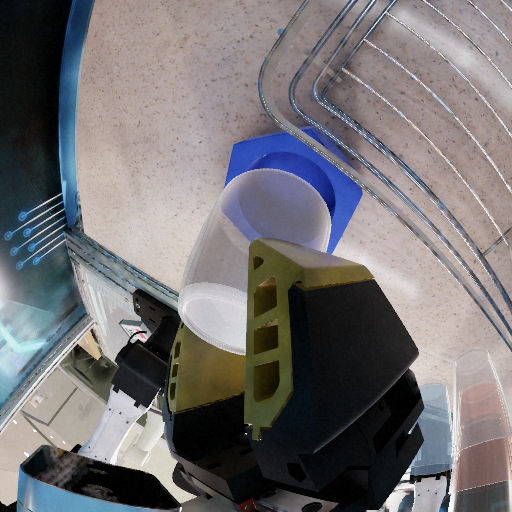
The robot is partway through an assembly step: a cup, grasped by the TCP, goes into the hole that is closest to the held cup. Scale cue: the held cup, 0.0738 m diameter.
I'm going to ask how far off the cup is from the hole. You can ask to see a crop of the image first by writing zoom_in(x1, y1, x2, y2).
zoom_in(100, 50, 390, 340)
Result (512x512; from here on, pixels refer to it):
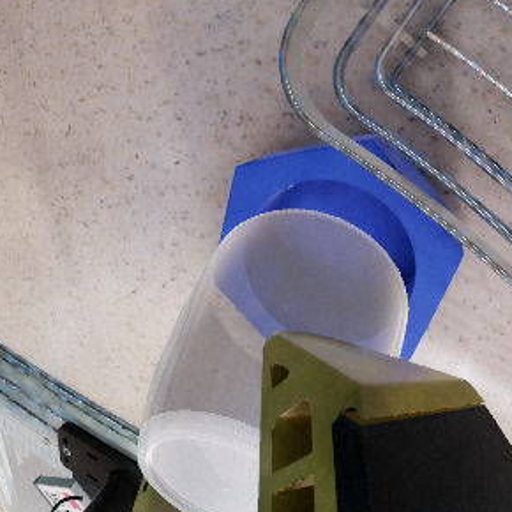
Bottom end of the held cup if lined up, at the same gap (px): (302, 302)
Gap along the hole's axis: 35.6 mm
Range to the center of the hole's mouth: 19.3 cm
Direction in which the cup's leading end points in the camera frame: [0.29, -0.66, 0.70]
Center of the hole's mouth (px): (326, 267)

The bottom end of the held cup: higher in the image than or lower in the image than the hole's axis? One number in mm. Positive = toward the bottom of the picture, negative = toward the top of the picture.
0.6

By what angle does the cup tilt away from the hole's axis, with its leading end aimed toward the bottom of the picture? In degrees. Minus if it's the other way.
-8
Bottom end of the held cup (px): (304, 303)

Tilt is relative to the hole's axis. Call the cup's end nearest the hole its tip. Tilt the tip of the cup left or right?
Right

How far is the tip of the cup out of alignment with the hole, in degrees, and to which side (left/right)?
3 degrees, left
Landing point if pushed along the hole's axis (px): (328, 268)
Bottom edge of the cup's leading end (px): (304, 377)
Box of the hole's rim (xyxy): [244, 179, 415, 344]
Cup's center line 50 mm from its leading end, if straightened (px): (251, 383)
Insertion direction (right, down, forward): [0.34, -0.53, 0.77]
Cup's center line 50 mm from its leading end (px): (261, 404)
